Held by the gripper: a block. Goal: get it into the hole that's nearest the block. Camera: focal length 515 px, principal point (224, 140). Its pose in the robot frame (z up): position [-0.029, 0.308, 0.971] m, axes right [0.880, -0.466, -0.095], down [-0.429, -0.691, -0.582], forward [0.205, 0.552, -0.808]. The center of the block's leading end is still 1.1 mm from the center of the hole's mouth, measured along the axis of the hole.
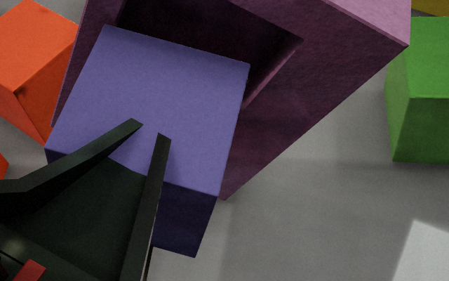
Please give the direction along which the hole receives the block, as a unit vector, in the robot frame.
[0.66, 0.76, 0.00]
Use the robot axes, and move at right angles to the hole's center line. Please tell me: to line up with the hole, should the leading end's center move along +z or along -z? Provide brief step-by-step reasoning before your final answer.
Move right ≈ 3.1 mm, along [0.70, -0.60, -0.39]
Move to the far side ≈ -26.2 mm, along [-0.29, 0.25, -0.92]
z: 3.1 × -0.39 + -26.2 × -0.92 = 22.9 mm
Answer: +z
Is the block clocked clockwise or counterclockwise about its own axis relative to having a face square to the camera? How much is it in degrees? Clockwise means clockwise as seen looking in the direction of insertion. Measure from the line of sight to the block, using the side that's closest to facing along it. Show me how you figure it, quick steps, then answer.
Across its leading end, its midline runs from (105, 70) to (237, 108)
Square to the camera, that would run from (105, 64) to (235, 113)
So it's rolled about 7° counterclockwise
Answer: 7° counterclockwise
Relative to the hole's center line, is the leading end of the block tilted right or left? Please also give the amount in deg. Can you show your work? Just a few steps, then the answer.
Leading end at (171, 89)
30 mm back along its center line: (151, 145)
If it were straight, that would be at (150, 145)
The difference has a component of 0.5 px right
At about 2.51 px/mm, that's 0.5 / 2.51 = 0.2 mm
Its tail end leans asin(0.2 / 30) = 0° that way
Answer: 0°
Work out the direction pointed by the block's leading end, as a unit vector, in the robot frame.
[0.65, 0.76, 0.00]
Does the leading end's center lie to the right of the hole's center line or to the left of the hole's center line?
Left
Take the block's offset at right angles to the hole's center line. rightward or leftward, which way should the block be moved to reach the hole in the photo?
rightward
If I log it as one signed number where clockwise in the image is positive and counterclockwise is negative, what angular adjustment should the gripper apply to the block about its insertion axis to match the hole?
14°
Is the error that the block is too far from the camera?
Yes
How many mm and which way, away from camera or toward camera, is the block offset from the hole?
26.2 mm away from the camera.
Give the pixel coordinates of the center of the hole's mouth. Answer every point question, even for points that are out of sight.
(193, 52)
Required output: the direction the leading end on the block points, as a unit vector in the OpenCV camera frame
[0.22, -0.80, 0.56]
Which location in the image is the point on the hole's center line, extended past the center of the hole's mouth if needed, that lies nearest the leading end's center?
(192, 54)
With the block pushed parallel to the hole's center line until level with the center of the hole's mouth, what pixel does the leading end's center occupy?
(172, 87)
